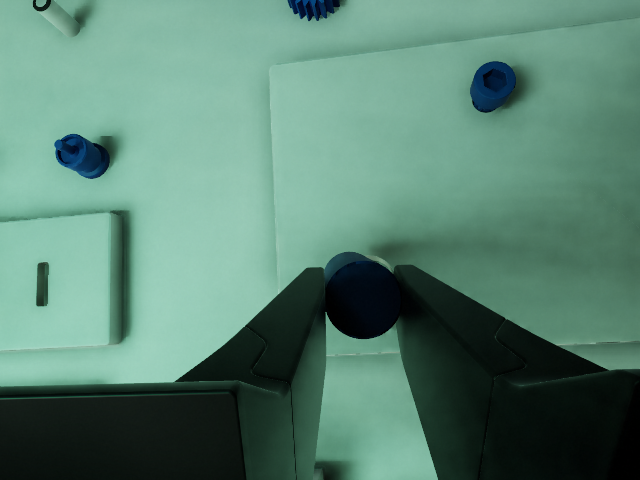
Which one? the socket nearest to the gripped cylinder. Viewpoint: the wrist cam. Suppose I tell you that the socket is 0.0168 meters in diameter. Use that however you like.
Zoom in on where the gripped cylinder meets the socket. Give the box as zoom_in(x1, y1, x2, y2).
zoom_in(270, 190, 440, 360)
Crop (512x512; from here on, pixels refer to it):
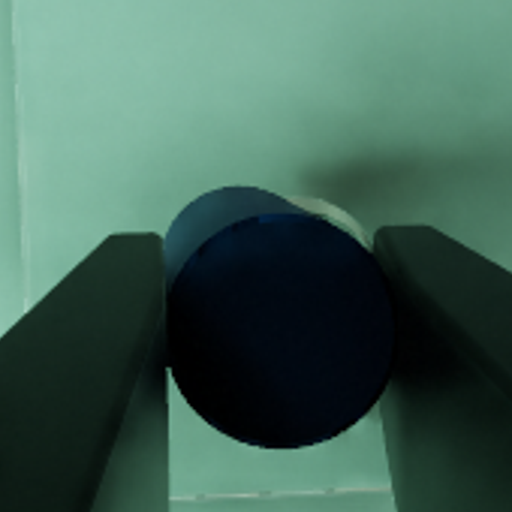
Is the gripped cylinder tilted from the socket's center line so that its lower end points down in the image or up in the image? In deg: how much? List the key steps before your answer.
Lower end at [239, 265]
30 mm back along its center line: [261, 299]
If it were straight, that would be at [207, 238]
The difference has a component of 60.6 px down in the image
At about 12.37 px/mm, that's 60.6 / 12.37 = 4.9 mm
Its top leans asin(4.9 / 30) = 9° that way, so its lower end points up in the image
Answer: up, 9°
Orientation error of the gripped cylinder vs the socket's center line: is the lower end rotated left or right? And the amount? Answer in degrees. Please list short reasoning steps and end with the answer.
Lower end at [239, 265]
30 mm back along its center line: [261, 299]
If it were straight, that would be at [207, 238]
The difference has a component of 52.7 px right
At about 12.33 px/mm, that's 52.7 / 12.33 = 4.3 mm
Its top leans asin(4.3 / 30) = 8° that way, so its lower end points left
Answer: left, 8°
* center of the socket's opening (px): [299, 273]
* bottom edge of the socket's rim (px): [300, 351]
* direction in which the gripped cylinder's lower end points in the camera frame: [0.00, -0.02, 1.00]
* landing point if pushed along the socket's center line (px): [250, 274]
